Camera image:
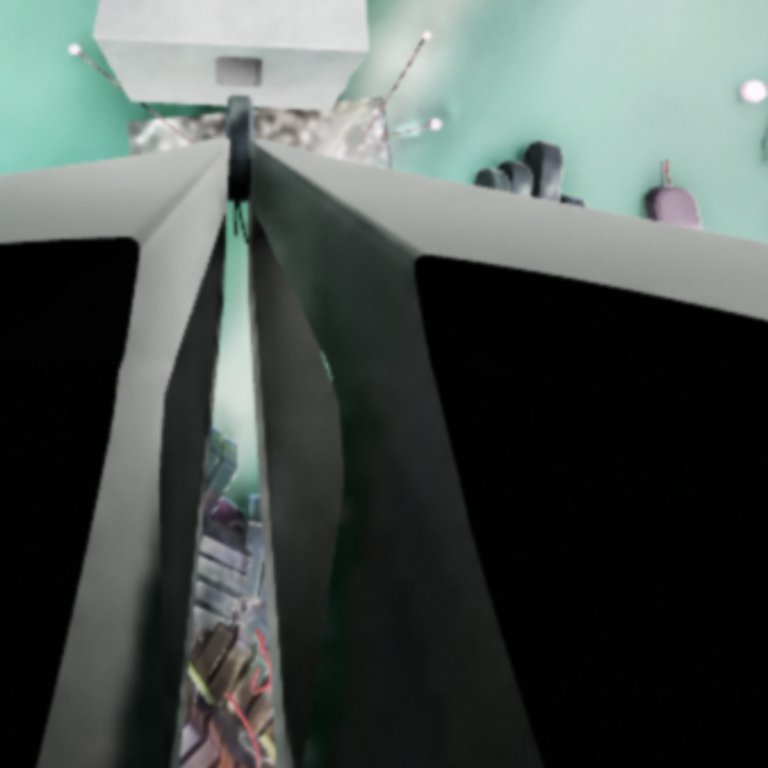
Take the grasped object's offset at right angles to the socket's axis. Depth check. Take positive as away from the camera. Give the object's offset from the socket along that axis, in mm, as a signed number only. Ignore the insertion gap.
-1.9
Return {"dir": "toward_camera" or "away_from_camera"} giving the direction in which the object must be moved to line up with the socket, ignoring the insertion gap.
{"dir": "away_from_camera"}
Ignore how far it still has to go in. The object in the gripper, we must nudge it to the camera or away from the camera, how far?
Away from the camera, 1.9 mm.
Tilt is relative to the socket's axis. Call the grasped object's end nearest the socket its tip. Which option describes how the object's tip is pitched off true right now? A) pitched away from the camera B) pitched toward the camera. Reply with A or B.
A
